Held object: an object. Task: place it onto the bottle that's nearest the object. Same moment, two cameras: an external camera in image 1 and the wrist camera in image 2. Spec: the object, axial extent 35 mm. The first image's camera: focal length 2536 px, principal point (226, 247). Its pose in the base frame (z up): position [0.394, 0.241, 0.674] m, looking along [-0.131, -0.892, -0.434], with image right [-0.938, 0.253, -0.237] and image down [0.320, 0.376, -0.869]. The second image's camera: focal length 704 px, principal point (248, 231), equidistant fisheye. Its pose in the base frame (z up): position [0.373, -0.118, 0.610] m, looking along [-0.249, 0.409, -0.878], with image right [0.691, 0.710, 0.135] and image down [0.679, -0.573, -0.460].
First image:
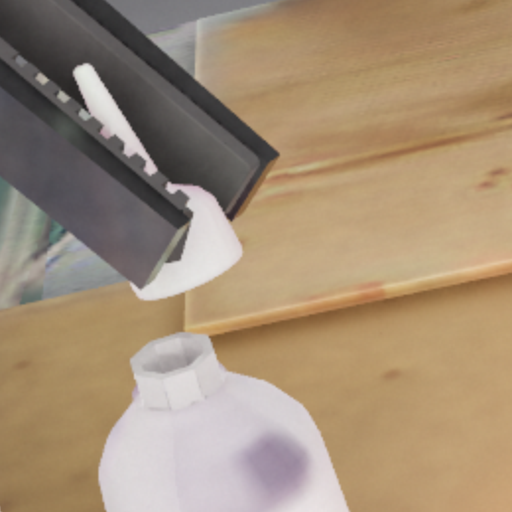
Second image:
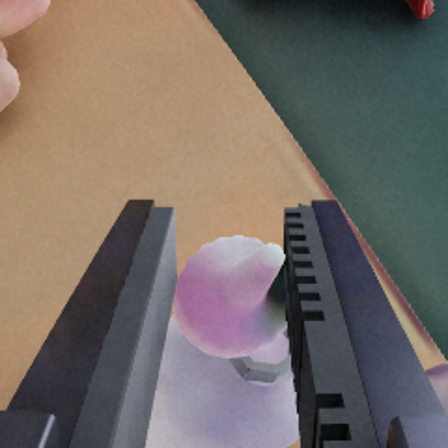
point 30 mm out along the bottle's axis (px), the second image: (307, 255)
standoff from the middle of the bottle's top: 8.7 mm
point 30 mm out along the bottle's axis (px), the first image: (118, 169)
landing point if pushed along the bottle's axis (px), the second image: (221, 322)
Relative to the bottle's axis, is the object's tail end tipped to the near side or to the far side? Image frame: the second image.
near side
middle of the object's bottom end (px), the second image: (227, 303)
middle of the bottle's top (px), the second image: (267, 335)
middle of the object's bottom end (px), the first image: (192, 276)
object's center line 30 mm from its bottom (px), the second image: (259, 263)
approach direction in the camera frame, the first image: [0.24, 0.87, 0.43]
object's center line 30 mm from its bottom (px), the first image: (98, 95)
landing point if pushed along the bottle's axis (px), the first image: (207, 328)
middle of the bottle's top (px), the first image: (171, 354)
